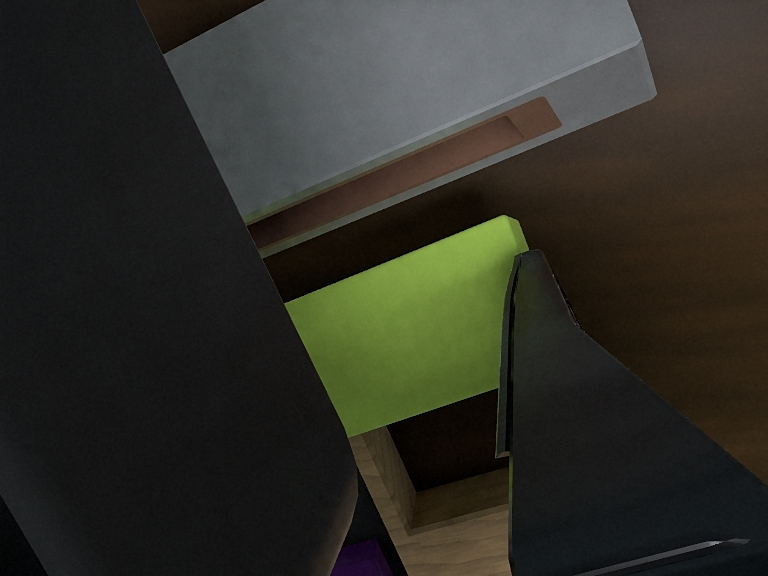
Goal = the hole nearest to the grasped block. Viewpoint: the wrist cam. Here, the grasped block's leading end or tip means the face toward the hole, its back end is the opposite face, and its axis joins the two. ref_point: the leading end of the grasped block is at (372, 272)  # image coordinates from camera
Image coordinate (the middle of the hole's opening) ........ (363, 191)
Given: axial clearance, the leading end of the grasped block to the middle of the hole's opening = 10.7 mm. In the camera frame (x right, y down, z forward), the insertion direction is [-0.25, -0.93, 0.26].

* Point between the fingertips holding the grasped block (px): (383, 341)
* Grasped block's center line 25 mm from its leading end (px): (416, 401)
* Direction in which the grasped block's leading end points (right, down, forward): [-0.32, -0.94, 0.12]
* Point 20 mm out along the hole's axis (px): (392, 299)
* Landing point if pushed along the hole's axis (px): (358, 219)
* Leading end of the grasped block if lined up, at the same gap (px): (378, 248)
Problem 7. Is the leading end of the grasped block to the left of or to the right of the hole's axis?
Left
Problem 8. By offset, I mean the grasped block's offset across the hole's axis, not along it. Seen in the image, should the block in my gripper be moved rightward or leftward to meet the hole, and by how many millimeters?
Rightward, 2.3 mm
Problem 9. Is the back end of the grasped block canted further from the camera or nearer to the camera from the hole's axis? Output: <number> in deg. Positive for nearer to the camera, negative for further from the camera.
-8
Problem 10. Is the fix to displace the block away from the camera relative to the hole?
No
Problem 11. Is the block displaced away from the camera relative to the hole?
Yes
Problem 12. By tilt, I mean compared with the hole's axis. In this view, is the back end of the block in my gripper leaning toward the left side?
No
